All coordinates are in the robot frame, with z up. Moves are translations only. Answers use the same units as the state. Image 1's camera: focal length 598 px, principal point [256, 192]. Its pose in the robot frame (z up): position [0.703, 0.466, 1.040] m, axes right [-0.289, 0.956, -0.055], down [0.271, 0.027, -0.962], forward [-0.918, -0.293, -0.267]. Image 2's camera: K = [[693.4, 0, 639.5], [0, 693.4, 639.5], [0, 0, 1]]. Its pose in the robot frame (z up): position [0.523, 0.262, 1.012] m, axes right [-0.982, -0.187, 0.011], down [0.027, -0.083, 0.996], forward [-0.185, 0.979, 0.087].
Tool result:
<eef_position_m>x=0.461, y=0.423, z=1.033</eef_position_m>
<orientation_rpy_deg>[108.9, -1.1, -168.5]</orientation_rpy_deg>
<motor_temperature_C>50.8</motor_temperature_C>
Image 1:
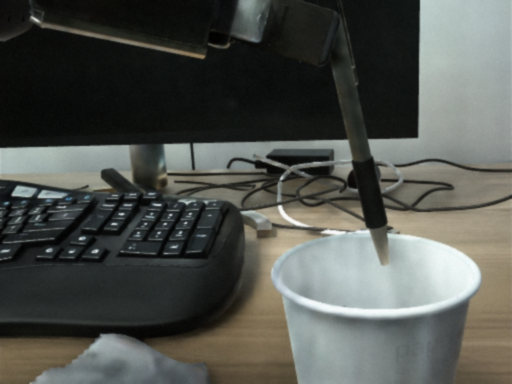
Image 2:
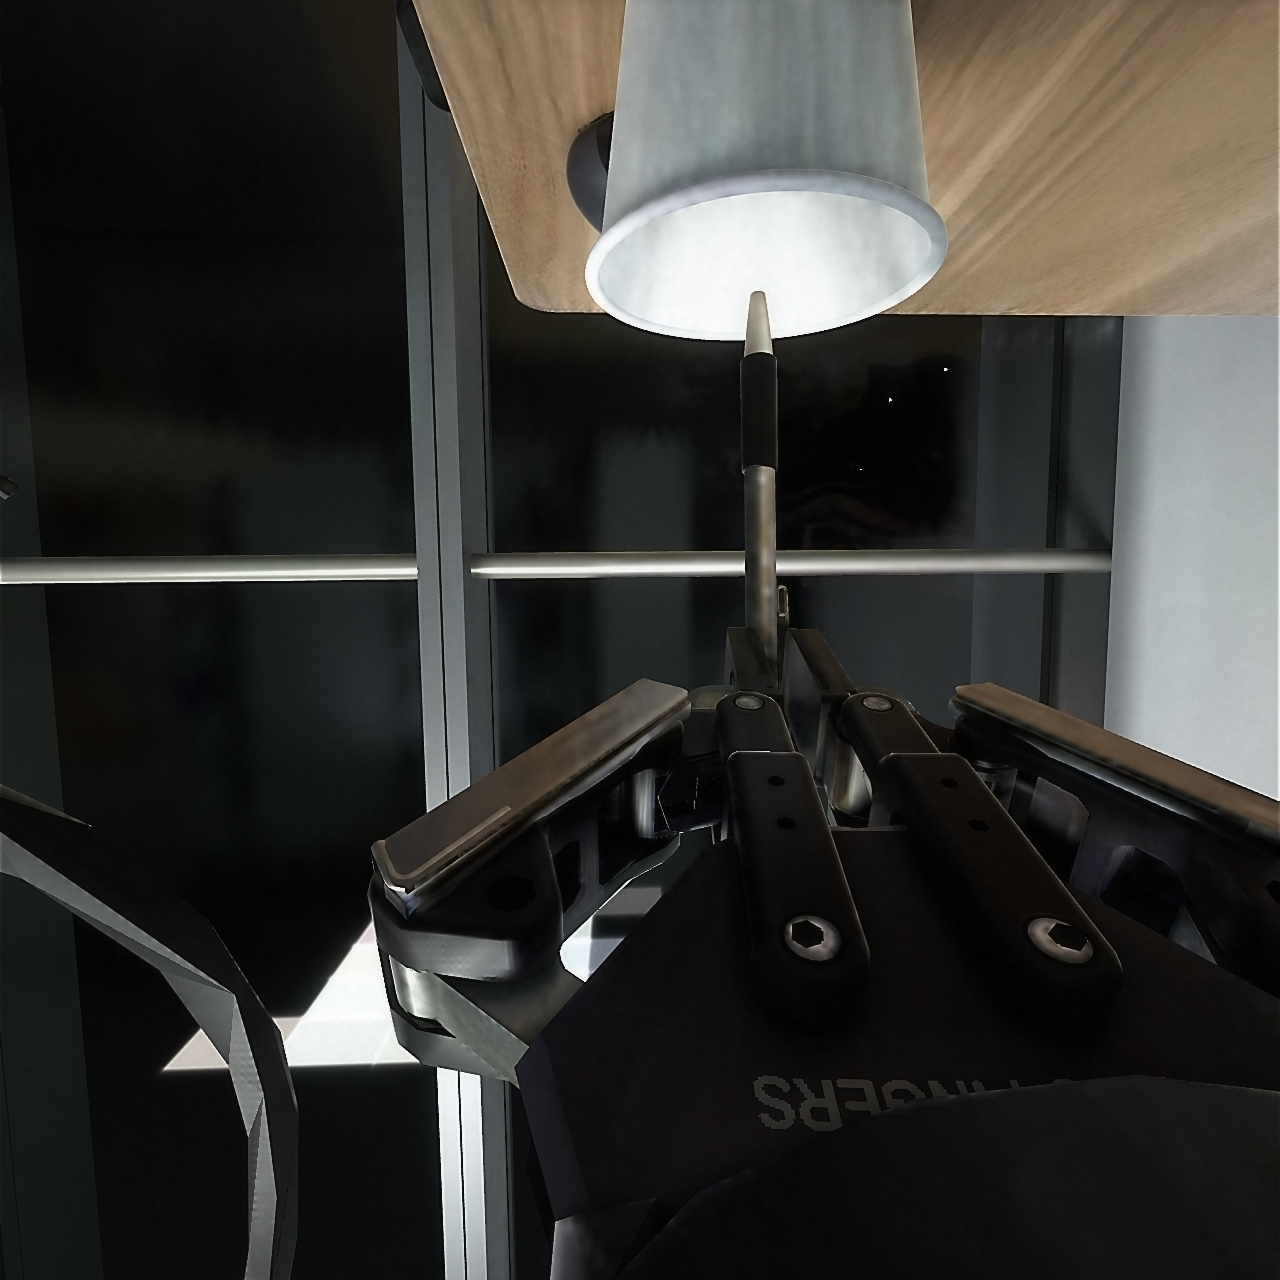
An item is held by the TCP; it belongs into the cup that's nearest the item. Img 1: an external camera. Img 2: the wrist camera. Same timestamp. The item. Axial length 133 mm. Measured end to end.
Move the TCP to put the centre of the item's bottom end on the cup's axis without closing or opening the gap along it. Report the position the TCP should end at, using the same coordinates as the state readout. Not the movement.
x=0.463, y=0.418, z=1.033
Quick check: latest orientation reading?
[108.9, -1.1, -168.5]
